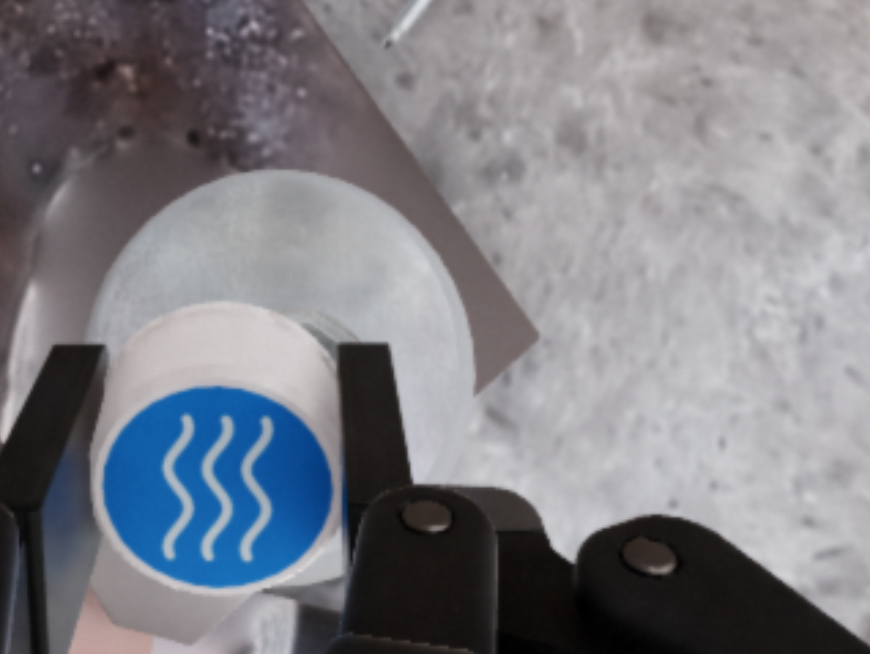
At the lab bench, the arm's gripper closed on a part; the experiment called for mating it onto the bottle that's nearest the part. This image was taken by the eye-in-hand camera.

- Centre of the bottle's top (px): [293, 412]
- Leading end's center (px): [223, 415]
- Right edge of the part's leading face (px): [349, 418]
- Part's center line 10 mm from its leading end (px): [218, 466]
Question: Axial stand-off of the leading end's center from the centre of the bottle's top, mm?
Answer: Hard to tell when looking along the axis: probably 7 to 26 mm. A look from the side would help.
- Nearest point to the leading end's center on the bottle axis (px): [296, 423]
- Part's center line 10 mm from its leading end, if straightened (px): [222, 427]
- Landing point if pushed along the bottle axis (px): [225, 405]
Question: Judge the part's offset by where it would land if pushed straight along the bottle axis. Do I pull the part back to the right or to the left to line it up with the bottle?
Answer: right
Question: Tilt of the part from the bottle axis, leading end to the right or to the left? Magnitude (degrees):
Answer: 2.4 deg right
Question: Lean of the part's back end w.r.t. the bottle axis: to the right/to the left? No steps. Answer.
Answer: Left
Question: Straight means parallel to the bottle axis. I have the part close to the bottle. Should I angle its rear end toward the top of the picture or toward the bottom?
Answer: Top
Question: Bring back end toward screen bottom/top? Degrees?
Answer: Toward screen top, 26.7°
